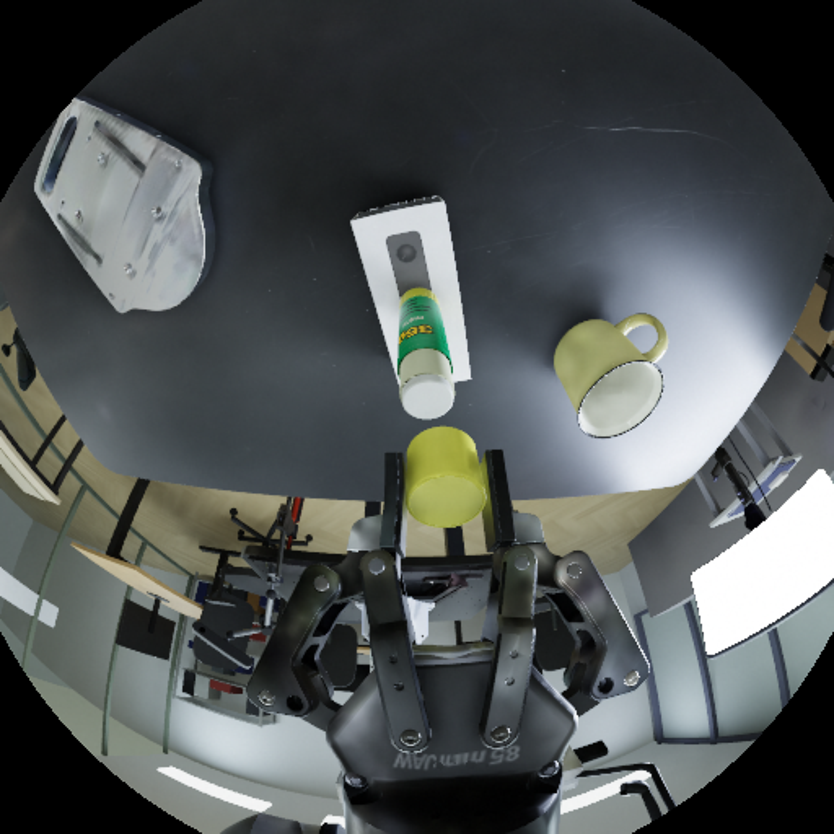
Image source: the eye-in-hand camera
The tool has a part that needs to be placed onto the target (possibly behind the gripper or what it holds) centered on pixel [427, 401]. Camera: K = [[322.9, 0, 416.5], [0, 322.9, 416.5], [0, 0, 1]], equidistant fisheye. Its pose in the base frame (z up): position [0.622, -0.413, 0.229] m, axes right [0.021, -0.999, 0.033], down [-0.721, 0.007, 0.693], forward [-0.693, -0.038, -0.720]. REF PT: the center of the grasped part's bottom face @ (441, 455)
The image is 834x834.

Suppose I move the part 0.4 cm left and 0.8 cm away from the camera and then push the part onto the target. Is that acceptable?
No. That move goes the wrong way. Swing the part's rear end 12.7 degrees away from the camera, pivoting on its leading end. Move the part 0.4 cm left and 0.8 cm towards the camera. Then push it straight on.
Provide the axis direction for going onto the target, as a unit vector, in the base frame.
[0.00, 0.00, -1.00]
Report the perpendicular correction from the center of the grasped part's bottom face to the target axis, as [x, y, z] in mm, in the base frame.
[7.5, 4.8, 0.0]
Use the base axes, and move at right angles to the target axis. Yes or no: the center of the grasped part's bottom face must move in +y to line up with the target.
yes
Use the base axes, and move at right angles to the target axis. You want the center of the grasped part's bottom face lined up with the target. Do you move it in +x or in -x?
+x
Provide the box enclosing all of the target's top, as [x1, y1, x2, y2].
[401, 380, 453, 420]
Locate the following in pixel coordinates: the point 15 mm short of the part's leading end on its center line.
(444, 478)
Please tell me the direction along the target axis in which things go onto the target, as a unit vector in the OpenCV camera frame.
[-0.03, -0.69, 0.72]
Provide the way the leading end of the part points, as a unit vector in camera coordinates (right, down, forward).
[0.00, -0.52, 0.85]
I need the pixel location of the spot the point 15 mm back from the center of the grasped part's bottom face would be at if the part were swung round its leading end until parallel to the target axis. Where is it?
(444, 483)
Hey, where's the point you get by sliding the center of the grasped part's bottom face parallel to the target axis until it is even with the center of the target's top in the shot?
(436, 412)
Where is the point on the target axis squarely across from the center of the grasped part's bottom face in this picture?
(431, 444)
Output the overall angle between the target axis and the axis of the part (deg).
12.7
